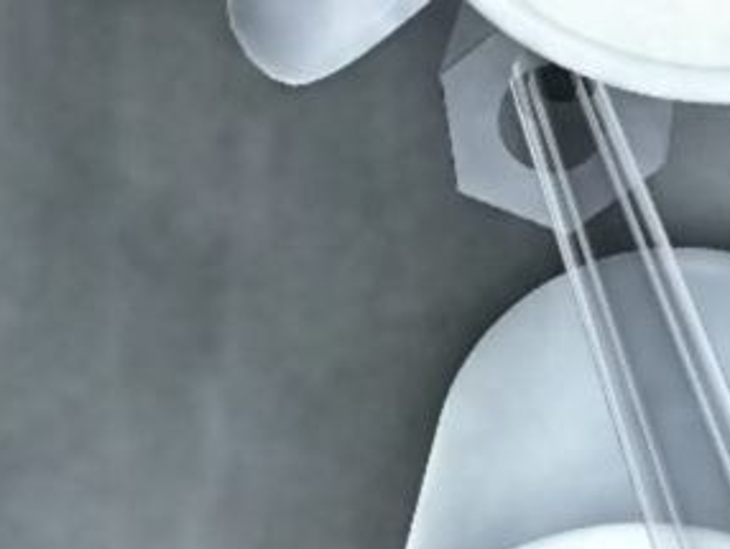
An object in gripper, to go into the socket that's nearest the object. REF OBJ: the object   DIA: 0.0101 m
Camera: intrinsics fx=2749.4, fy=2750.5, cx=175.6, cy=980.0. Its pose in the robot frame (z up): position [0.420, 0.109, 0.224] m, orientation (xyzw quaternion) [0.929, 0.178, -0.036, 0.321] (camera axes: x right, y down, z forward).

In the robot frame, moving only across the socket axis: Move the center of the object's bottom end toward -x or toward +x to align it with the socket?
+x
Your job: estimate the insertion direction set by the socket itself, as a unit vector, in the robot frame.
[0.00, 0.00, -1.00]
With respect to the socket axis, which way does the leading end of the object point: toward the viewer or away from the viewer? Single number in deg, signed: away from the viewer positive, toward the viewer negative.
5
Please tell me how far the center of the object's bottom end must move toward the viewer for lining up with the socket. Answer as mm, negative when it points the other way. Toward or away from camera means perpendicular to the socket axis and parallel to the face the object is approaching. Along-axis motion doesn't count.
-4.9
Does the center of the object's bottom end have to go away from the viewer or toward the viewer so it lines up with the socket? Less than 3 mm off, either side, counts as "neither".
away
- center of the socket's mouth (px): (552, 119)
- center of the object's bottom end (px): (553, 80)
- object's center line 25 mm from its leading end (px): (576, 143)
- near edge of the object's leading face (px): (562, 36)
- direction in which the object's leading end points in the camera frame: [0.02, -0.55, 0.84]
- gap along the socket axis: 1.0 mm
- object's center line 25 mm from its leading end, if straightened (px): (537, 154)
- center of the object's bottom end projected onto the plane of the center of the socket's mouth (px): (554, 77)
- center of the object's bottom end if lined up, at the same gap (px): (551, 122)
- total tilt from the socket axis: 10°
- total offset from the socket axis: 4.9 mm
